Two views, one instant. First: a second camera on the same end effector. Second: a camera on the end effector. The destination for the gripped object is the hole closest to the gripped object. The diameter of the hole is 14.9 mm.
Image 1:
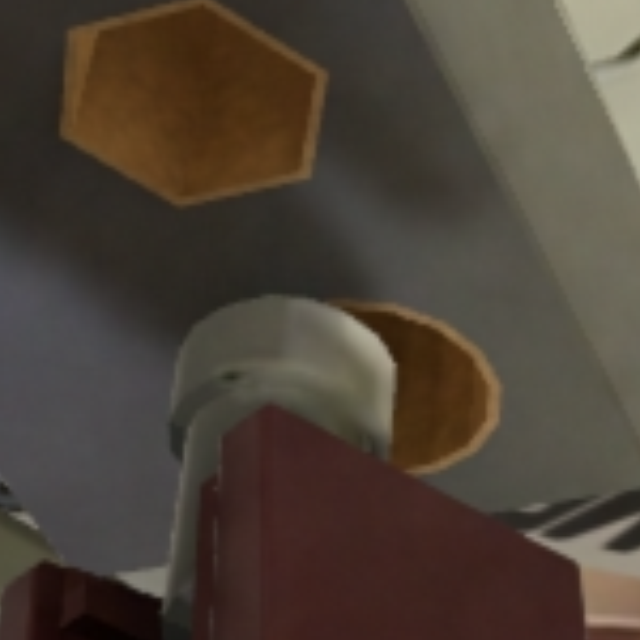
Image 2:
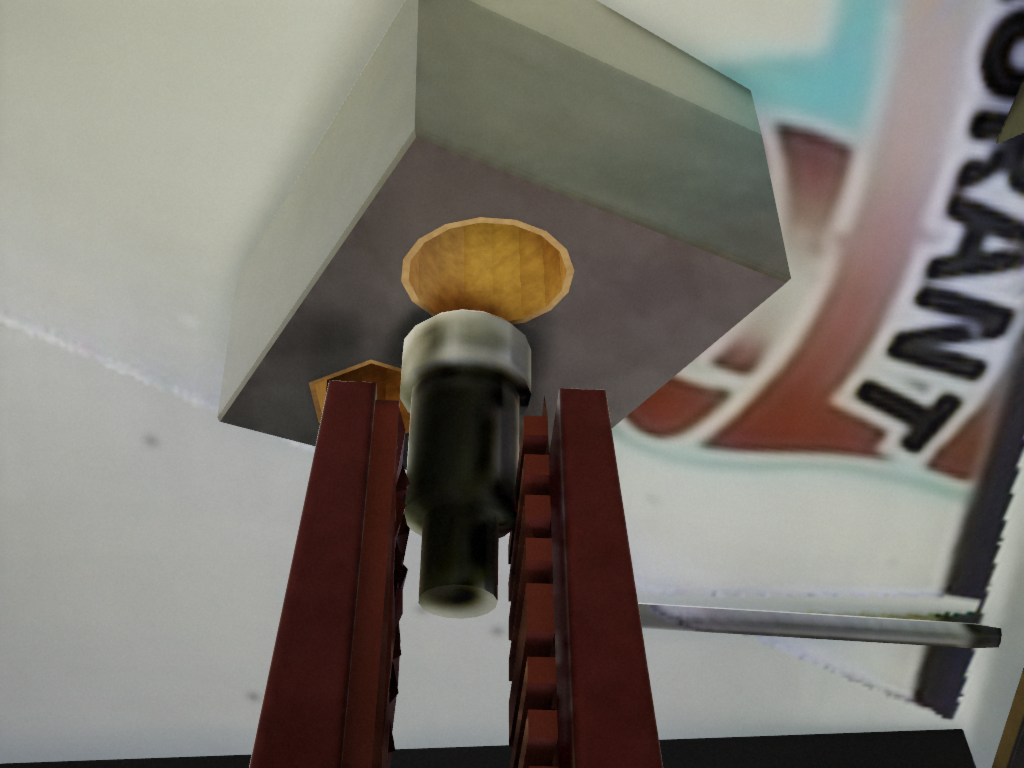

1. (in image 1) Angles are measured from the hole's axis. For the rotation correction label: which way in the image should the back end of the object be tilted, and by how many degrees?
Left, 2°

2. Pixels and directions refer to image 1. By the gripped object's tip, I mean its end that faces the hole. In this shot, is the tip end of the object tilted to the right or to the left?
It's tilted to the left.

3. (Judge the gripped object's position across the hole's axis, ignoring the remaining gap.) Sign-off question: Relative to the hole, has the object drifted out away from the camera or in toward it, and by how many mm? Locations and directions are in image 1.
In toward the camera, 5 mm

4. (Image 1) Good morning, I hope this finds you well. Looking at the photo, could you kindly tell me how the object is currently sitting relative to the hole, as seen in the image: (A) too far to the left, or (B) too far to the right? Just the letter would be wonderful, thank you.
A
